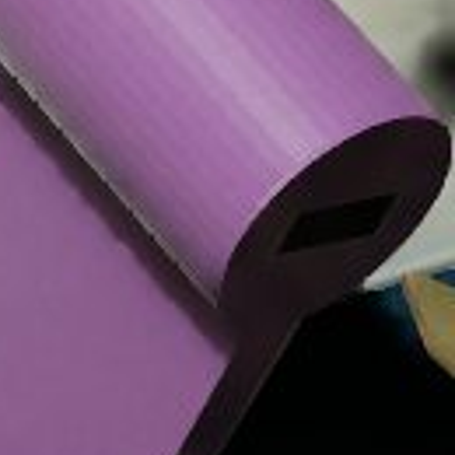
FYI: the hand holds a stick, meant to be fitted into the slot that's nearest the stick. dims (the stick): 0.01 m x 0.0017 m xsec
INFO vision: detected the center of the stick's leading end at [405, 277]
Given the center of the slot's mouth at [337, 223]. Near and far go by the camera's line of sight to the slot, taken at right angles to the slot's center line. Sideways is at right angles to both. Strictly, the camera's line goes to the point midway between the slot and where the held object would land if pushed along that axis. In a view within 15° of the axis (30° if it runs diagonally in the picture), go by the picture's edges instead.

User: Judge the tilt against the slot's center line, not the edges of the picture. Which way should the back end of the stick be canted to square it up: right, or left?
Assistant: It should be canted left.
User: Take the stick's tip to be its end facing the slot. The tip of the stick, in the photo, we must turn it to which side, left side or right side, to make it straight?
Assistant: right
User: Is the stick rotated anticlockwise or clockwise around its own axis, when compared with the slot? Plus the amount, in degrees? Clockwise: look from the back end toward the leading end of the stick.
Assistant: 11° anticlockwise
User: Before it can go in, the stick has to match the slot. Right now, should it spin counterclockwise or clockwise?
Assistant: clockwise
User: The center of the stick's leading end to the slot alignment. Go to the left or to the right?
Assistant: left
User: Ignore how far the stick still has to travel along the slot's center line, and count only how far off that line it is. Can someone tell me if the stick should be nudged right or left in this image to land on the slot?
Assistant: It should be nudged left.
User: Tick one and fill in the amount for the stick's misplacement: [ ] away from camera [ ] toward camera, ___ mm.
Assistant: Toward camera, 1.5 mm
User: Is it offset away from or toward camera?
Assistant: Toward
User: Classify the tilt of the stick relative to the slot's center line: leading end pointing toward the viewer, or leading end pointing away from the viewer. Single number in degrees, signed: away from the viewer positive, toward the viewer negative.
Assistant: 3
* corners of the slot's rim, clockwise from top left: [299, 213], [398, 192], [373, 234], [275, 255]
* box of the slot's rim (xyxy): [275, 192, 398, 255]
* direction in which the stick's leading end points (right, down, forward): [-0.59, -0.59, 0.54]
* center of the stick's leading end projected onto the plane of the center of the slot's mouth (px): [344, 208]
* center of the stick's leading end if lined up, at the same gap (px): [398, 292]
